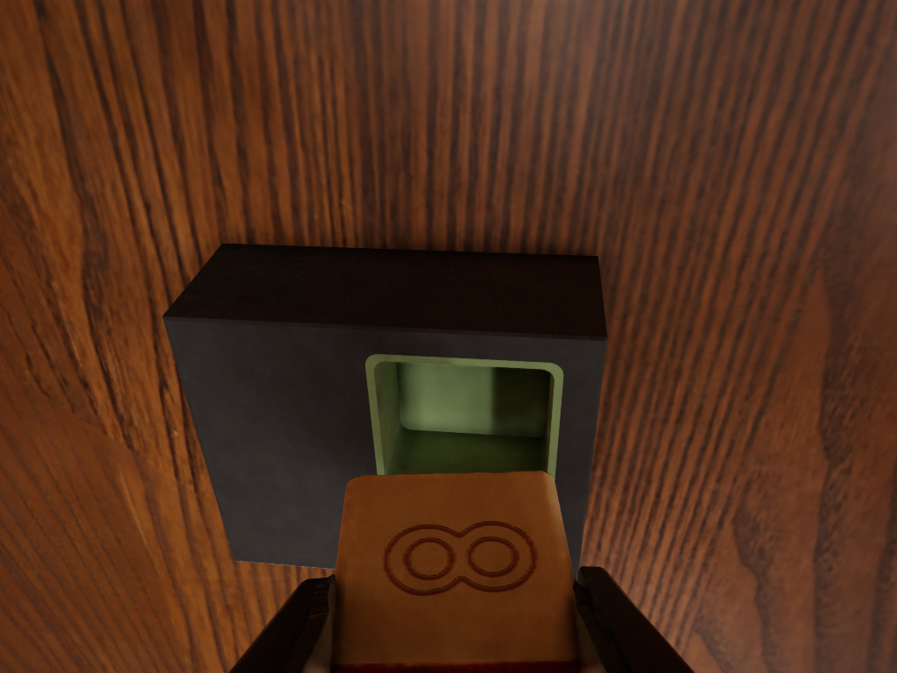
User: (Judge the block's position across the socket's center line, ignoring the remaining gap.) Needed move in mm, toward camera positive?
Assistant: -3 mm
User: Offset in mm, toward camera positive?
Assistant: 3 mm
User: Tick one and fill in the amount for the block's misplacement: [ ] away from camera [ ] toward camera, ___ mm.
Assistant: Toward camera, 3 mm
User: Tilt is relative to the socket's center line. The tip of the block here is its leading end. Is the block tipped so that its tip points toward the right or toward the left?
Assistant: Its tip points toward the left.
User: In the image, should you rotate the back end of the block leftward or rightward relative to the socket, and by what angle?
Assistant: Leftward, 8°
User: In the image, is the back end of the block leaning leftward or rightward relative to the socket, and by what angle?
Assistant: Rightward, 8°
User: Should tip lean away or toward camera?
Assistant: toward
